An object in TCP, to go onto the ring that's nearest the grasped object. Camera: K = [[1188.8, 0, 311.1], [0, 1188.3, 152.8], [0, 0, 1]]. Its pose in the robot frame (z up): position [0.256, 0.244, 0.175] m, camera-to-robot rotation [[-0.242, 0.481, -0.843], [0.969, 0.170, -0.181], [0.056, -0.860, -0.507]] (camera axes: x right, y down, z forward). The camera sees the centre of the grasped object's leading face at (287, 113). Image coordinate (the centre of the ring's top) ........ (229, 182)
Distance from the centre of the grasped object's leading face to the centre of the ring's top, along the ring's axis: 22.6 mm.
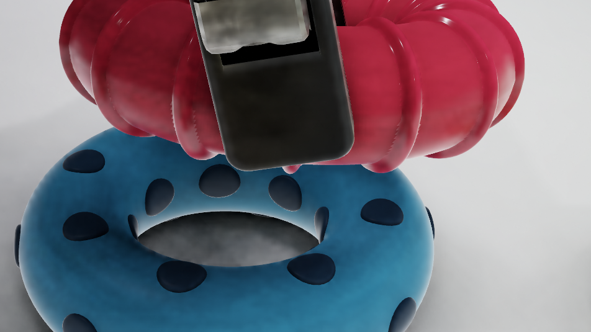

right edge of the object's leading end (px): (474, 127)
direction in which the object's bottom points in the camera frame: [-0.09, 0.94, 0.33]
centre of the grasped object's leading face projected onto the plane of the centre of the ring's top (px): (283, 200)
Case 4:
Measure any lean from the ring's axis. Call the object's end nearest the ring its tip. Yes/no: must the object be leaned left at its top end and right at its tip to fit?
yes
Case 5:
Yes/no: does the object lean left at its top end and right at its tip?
no
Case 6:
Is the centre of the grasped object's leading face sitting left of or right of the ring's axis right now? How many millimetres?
right, 12 mm
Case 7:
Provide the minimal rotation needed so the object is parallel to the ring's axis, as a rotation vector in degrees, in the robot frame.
[-1, 11, 0]
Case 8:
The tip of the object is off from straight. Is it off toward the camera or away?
toward
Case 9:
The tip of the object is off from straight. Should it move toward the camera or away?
away
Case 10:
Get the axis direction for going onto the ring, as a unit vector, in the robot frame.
[0.00, 0.00, -1.00]
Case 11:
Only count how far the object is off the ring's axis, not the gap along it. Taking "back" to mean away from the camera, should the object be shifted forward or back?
back
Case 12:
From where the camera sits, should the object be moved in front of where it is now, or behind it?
behind
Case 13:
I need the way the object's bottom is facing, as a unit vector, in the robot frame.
[0.19, 0.01, -0.98]
